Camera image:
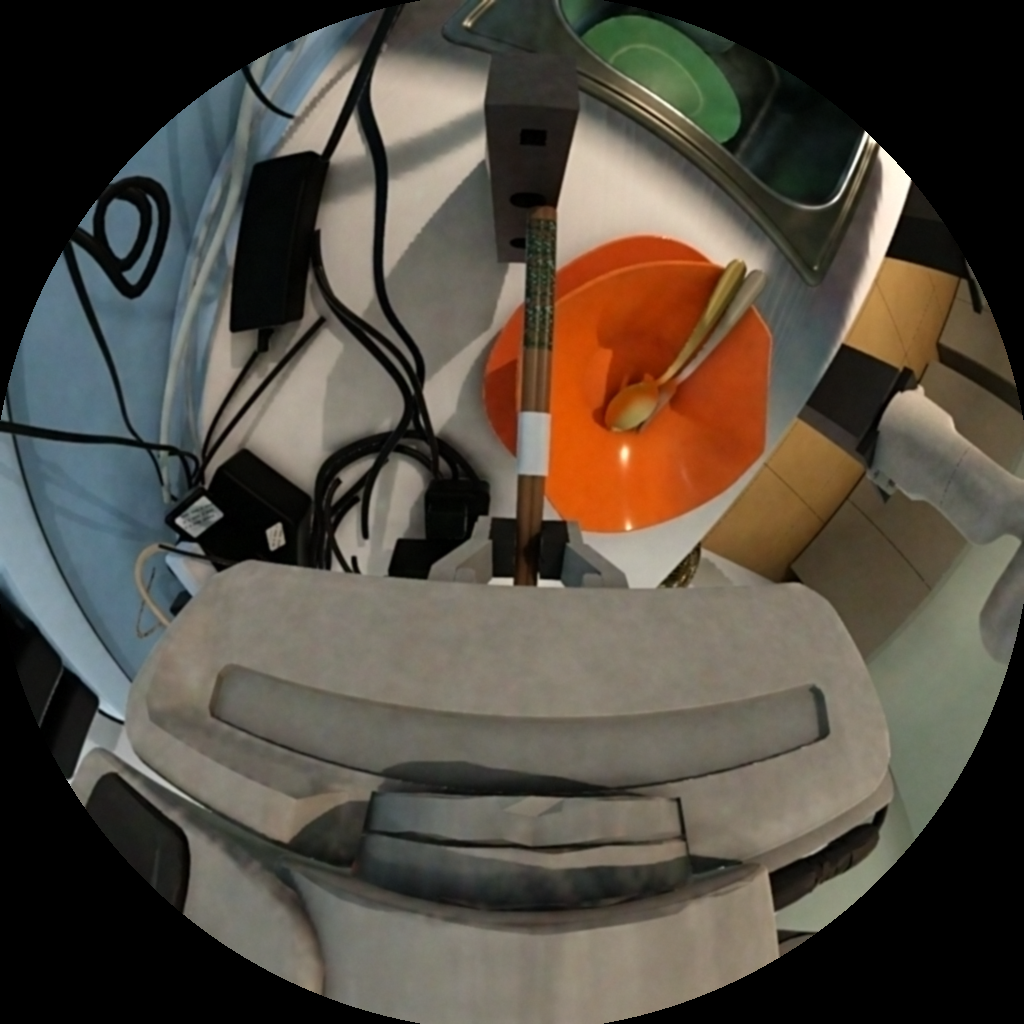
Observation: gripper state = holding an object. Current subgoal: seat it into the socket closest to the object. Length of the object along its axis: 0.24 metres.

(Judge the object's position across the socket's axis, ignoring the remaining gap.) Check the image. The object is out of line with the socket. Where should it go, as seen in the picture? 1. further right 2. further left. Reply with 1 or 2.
2

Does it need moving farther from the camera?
No.

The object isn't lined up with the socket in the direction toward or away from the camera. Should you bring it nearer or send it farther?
Nearer

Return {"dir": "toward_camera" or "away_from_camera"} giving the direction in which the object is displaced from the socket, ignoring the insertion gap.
{"dir": "away_from_camera"}

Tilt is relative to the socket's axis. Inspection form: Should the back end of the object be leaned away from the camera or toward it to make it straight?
The back end should be leaned 7.2° away from the camera.

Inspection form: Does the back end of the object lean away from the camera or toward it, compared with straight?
The back end leans 7.2° toward the camera.
